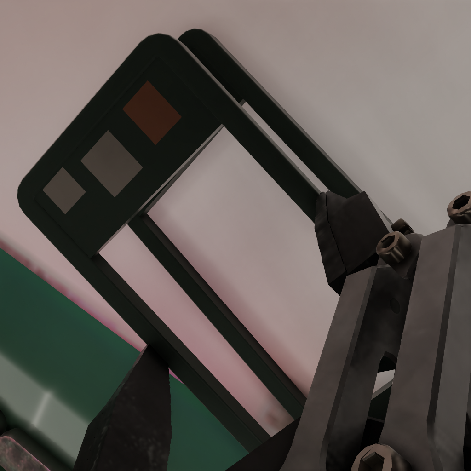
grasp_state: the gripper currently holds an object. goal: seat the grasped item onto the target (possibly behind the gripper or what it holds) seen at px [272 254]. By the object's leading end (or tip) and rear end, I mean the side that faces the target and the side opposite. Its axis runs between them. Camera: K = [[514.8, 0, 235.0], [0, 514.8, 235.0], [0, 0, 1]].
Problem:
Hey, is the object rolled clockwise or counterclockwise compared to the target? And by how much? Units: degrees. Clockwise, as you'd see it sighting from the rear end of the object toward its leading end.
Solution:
Clockwise, 2°

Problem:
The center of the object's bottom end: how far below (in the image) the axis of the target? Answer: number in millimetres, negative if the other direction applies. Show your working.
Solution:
Leading end at (259, 299), target at (272, 254)
Gap along the axis ≈ 22.2 mm
Pushed straight on, it lands at (278, 283)
Its miss has a component of 28.0 px down in the image
Scale that way ≈ 2.66 px/mm
Offset = 28.0 / 2.66 = 10.5 mm
Answer: 10.5

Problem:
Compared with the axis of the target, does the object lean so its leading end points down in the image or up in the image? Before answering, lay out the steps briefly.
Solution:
Leading end at (259, 299)
10 mm back along its center line: (254, 309)
If it were straight, that would be at (249, 307)
The difference has a component of 1.8 px down in the image
At about 3.11 px/mm, that's 1.8 / 3.11 = 0.6 mm
Its rear end leans asin(0.6 / 10) = 3° that way, so its leading end points up in the image
Answer: Up

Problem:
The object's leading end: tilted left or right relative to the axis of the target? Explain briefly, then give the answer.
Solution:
Leading end at (259, 299)
10 mm back along its center line: (254, 309)
If it were straight, that would be at (249, 307)
The difference has a component of 5.1 px right
At about 3.05 px/mm, that's 5.1 / 3.05 = 1.7 mm
Its rear end leans asin(1.7 / 10) = 10° that way, so its leading end points left
Answer: Left

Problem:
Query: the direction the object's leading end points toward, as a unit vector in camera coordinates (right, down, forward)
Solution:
[0.20, -0.21, 0.96]

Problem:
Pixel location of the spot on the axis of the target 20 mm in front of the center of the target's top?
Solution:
(254, 265)

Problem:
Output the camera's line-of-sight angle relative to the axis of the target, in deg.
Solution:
20°

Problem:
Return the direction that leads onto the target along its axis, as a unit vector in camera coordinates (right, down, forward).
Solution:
[0.36, -0.14, 0.92]
